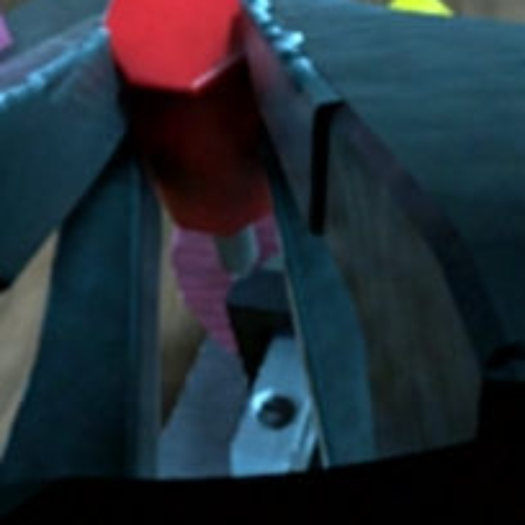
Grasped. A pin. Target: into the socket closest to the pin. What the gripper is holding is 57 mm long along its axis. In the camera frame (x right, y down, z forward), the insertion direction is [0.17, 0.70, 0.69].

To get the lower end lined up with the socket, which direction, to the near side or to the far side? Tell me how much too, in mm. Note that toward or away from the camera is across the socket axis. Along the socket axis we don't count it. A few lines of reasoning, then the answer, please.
Lower end at [242, 271], socket at [275, 409]
Gap along the axis ≈ 36.1 mm
Pushed straight in, it lands at [277, 411]
Its miss has a component of 2.4 px to the near side
Scale that way ≈ 4.62 px/mm
Offset = 2.4 / 4.62 = 0.5 mm
=> Far side, 0.5 mm

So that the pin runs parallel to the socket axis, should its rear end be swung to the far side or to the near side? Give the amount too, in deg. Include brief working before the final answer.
If it were straight, the pin would be seen about 45° from end-on
It's seen about 24° from end-on
Its rear end leans 45 - 24 = 21° to the near side, so its lower end points to the far side
=> Far side, 21 degrees
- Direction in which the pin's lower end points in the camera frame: [0.09, 0.41, 0.91]
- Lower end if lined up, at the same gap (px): [240, 269]
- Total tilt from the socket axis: 21 degrees
